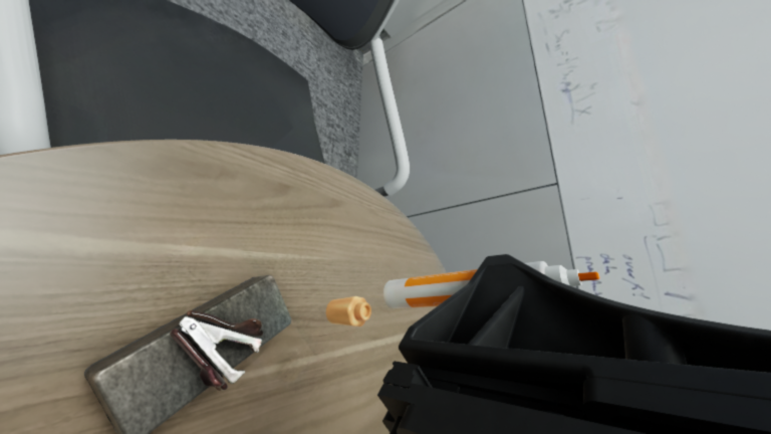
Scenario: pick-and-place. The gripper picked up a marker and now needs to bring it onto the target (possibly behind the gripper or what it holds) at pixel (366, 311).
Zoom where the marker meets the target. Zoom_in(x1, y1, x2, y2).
zoom_in(330, 230, 440, 340)
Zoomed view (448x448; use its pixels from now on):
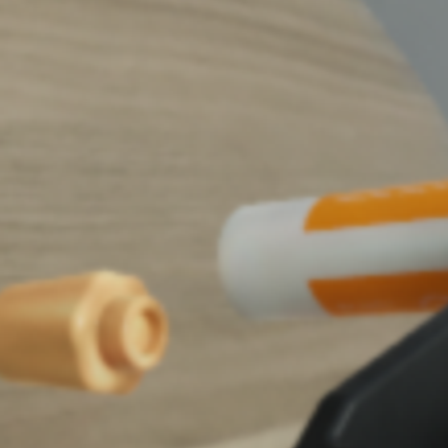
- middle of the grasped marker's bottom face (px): (252, 262)
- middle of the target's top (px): (147, 332)
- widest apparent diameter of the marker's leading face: 116 px
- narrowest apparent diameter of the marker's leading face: 71 px
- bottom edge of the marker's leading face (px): (255, 321)
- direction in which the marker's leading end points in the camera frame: [-0.76, 0.23, 0.61]
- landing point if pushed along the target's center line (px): (194, 265)
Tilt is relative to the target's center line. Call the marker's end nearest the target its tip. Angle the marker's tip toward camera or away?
toward
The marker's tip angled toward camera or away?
away
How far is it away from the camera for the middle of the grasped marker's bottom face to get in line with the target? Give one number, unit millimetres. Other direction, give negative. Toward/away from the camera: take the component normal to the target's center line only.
-11.5
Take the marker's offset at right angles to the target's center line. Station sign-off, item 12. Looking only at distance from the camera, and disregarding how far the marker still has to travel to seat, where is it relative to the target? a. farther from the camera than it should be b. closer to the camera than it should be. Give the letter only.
a
